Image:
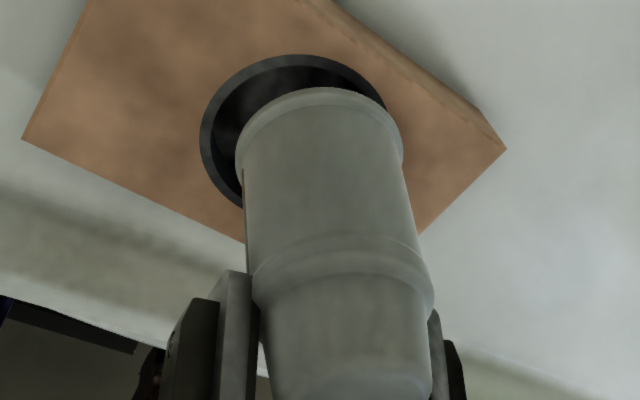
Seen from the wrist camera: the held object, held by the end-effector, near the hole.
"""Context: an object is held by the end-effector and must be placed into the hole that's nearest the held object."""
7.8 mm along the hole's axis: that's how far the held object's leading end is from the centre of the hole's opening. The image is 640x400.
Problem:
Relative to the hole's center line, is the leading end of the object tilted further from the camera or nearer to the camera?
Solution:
Nearer
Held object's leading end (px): (319, 156)
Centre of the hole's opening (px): (297, 146)
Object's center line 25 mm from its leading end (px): (328, 223)
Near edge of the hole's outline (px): (284, 65)
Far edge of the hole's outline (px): (307, 213)
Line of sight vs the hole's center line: 31°
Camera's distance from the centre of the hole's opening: 15.7 cm
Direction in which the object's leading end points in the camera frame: [-0.09, -0.69, 0.72]
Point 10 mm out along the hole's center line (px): (299, 165)
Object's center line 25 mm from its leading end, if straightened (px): (328, 212)
